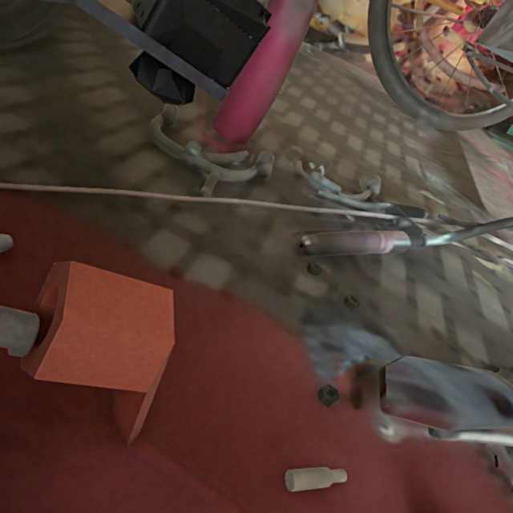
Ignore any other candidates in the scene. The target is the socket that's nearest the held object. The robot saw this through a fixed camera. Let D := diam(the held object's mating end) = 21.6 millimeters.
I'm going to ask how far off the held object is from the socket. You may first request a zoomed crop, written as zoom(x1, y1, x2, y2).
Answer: zoom(0, 220, 200, 420)
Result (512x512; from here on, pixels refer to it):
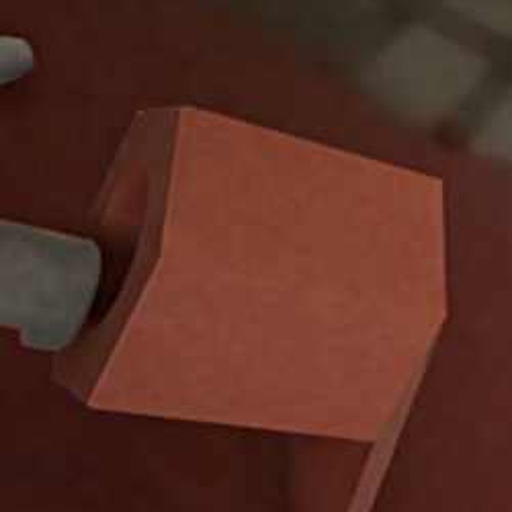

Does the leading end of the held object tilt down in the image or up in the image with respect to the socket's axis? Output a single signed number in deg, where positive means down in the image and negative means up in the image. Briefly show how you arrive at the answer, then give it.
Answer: Leading end at (80, 296)
10 mm back along its center line: (6, 281)
If it were straight, that would be at (5, 283)
The difference has a component of 1.8 px up in the image
At about 7.36 px/mm, that's 1.8 / 7.36 = 0.2 mm
Its tail end leans asin(0.2 / 10) = 1° that way, so its leading end points down in the image
=> 1

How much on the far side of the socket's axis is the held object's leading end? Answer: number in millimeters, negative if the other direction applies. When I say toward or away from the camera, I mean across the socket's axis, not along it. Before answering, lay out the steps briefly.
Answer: Leading end at (80, 296), socket at (113, 245)
Gap along the axis ≈ 0.7 mm
Pushed straight in, it lands at (85, 297)
Its miss has a component of 12.0 px farther from the camera
Scale that way ≈ 1.72 px/mm
Offset = 12.0 / 1.72 = 7.0 mm
=> 7.0

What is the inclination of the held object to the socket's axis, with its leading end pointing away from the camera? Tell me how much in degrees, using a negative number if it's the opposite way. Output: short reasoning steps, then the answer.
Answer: If it were straight, the held object would be seen about 77° from end-on
It's seen about 76° from end-on
Its tail end leans 77 - 76 = 1° closer to the camera, so its leading end points farther from the camera
=> 1
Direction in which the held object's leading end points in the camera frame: [0.73, 0.32, 0.60]
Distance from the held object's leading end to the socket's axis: 10.7 mm
